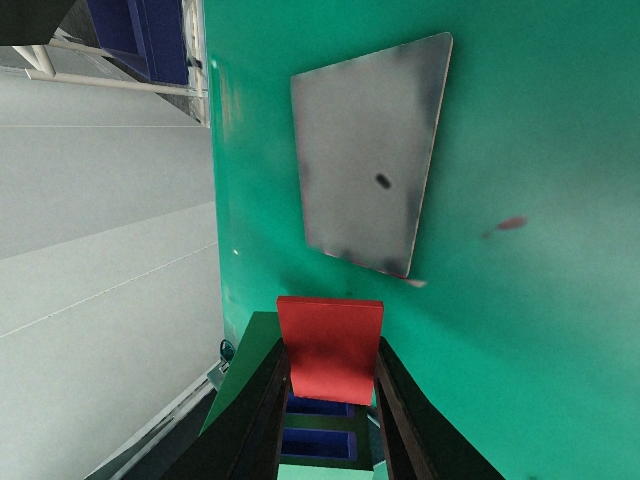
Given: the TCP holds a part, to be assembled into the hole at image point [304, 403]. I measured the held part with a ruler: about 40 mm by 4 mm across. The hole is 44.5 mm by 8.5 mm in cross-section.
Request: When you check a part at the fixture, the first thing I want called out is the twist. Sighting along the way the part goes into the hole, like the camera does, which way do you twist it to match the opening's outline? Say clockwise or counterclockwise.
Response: counterclockwise

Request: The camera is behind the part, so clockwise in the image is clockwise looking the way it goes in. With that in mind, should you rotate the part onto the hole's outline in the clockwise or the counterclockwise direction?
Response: Rotate it in the counterclockwise direction.

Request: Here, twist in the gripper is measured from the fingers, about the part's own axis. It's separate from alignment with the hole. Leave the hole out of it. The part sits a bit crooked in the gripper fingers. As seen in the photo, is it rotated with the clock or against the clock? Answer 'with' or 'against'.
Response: with

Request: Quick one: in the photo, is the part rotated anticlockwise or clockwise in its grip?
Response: It's rotated clockwise in its grip.

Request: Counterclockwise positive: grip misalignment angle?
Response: -5.0°

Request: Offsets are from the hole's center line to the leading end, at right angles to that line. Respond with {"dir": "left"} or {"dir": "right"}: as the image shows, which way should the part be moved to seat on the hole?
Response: {"dir": "left"}
